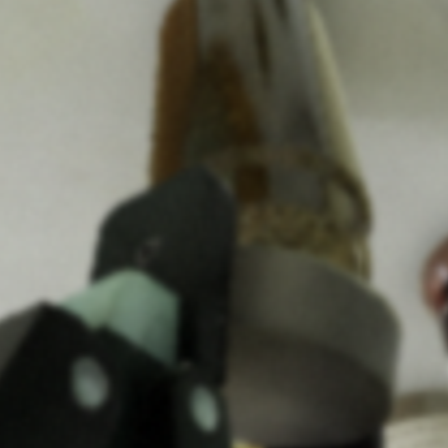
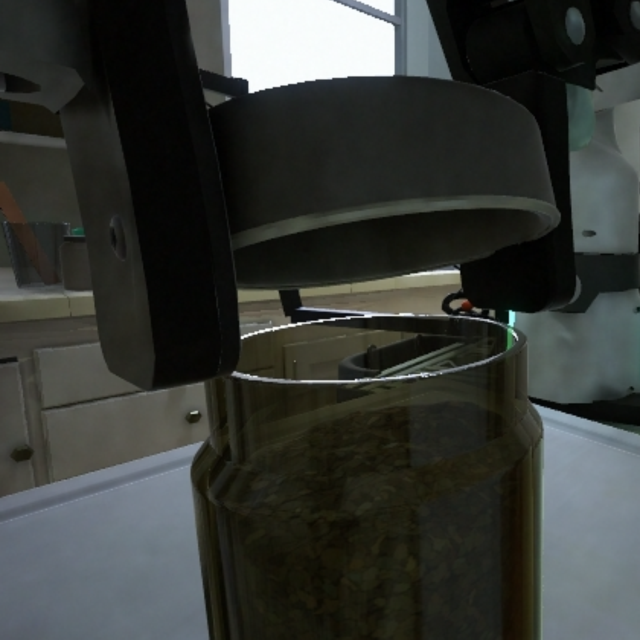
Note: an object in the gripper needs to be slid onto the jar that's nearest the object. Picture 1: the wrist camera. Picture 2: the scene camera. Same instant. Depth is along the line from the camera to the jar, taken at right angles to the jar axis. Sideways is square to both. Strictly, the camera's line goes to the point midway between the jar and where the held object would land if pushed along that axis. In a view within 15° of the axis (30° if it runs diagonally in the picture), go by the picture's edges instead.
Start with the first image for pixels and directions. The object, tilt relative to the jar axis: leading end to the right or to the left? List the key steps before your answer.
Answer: Leading end at x=267, y=323
10 mm back along its center line: x=256, y=376
If it were straight, that would be at x=271, y=372
The difference has a component of 15.2 px to the left
At about 6.3 px/mm, that's 15.2 / 6.3 = 2.4 mm
Its rear end leans asin(2.4 / 10) = 14° that way, so its leading end points to the right
Final answer: right

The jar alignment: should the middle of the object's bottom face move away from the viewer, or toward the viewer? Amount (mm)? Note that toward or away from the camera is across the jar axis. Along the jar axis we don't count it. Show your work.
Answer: The first image: leading end at x=267, y=323, jar at x=264, y=282
The second image: leading end at x=394, y=255, jar at x=381, y=339
Let g be the gap along the axis, d the offset away from the first image's camera, and s the offset to the right in the first image
s ≈ -0.1 mm
In the first image it looks 6.8 mm out along the axis: 0.74 g + 0.67 d = 6.8
In the second image it looks 2.2 mm across the axis (right is positive): -1.0 d + 0.03 s = 2.2
Solving: g = 11.2 mm, d = -2.2 mm
Final answer: away, 2.2 mm

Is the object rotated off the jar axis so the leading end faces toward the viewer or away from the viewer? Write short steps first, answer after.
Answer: If it were straight, the object would be seen about 51° from end-on
It's seen about 60° from end-on
Its rear end leans 60 - 51 = 9° away from the viewer, so its leading end points toward the viewer
Final answer: toward
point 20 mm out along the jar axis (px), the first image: x=271, y=373
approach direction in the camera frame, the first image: [0.01, -0.64, 0.77]
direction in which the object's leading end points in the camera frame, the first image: [0.23, -0.74, 0.63]
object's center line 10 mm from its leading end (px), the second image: x=378, y=181
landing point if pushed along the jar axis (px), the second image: x=398, y=338
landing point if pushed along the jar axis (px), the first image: x=263, y=274

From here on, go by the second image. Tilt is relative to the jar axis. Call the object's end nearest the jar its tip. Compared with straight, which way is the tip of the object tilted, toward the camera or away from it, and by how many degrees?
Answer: Toward the camera, 14°
